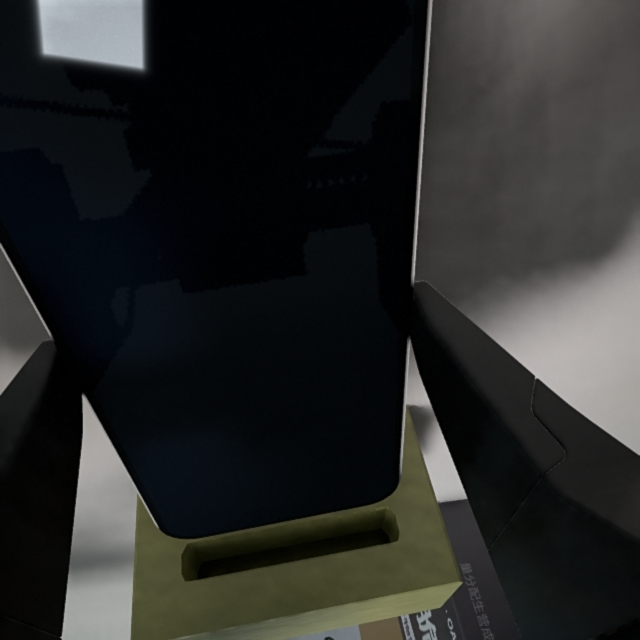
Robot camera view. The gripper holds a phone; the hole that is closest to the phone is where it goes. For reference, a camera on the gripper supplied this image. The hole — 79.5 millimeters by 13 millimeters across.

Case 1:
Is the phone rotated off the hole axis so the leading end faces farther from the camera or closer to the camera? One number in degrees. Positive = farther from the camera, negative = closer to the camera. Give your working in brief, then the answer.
Leading end at (284, 513)
50 mm back along its center line: (261, 412)
If it were straight, that would be at (268, 446)
The difference has a component of 35.9 px farther from the camera
At about 3.72 px/mm, that's 35.9 / 3.72 = 9.7 mm
Its back end leans asin(9.7 / 50) = 11° that way, so its leading end points closer to the camera
=> -11
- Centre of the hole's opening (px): (291, 542)
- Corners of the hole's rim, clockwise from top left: (181, 544), (392, 505), (401, 540), (181, 582)
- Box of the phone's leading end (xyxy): [184, 489, 379, 540]
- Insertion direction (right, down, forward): [0.02, 0.62, 0.79]
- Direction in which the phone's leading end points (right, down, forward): [0.07, 0.75, 0.66]
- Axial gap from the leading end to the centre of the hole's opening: 33.8 mm
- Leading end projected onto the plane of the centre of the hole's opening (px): (291, 543)
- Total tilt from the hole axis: 11°
